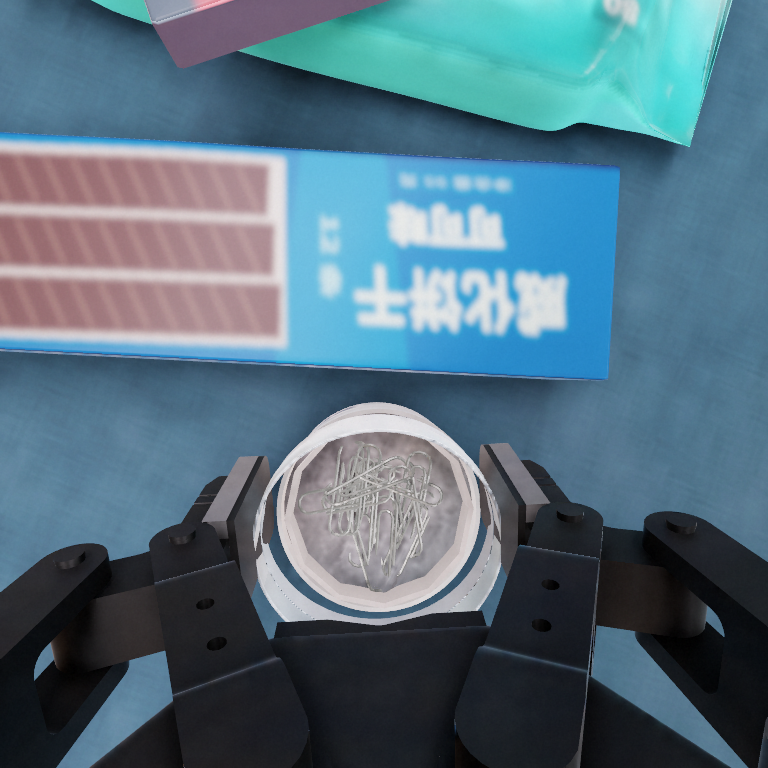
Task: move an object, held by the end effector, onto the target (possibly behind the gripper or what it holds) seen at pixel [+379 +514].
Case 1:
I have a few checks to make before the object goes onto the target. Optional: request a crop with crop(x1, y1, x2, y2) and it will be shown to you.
crop(180, 310, 600, 730)
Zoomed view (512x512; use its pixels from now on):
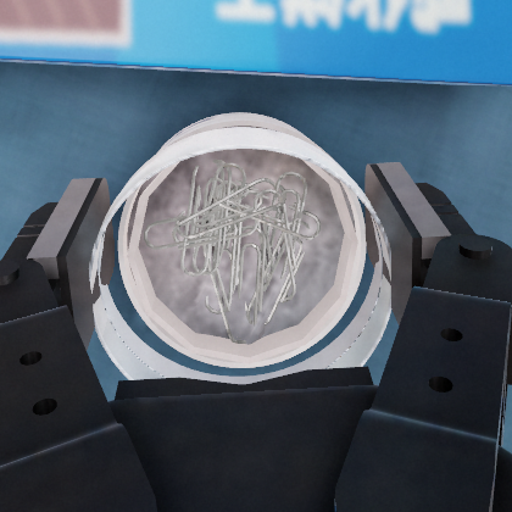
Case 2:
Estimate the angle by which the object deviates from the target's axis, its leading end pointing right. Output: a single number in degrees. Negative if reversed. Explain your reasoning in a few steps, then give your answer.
Leading end at (240, 257)
10 mm back along its center line: (241, 282)
If it were straight, that would be at (241, 270)
The difference has a component of 0.1 px right
At about 5.13 px/mm, that's 0.1 / 5.13 = 0.0 mm
Its back end leans asin(0.0 / 10) = 0° that way
Final answer: 0
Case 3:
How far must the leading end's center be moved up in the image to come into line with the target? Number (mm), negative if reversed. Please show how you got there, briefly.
Leading end at (240, 257), target at (243, 248)
Gap along the axis ≈ 7.7 mm
Pushed straight on, it lands at (239, 248)
Its miss has a component of 0.1 px up in the image
Scale that way ≈ 4.53 px/mm
Offset = 0.1 / 4.53 = 0.0 mm
Final answer: 0.0
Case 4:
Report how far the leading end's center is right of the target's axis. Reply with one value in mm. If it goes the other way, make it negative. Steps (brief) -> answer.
Leading end at (240, 257), target at (243, 248)
Gap along the axis ≈ 7.7 mm
Pushed straight on, it lands at (239, 248)
Its miss has a component of 3.9 px left
Scale that way ≈ 4.55 px/mm
Offset = 3.9 / 4.55 = 0.9 mm
Final answer: -0.9
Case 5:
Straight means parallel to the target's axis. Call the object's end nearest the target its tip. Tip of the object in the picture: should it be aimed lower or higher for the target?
lower
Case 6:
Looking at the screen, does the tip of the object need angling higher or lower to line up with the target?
Lower
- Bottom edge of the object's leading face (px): (239, 376)
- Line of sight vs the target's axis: 14°
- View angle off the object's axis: 28°
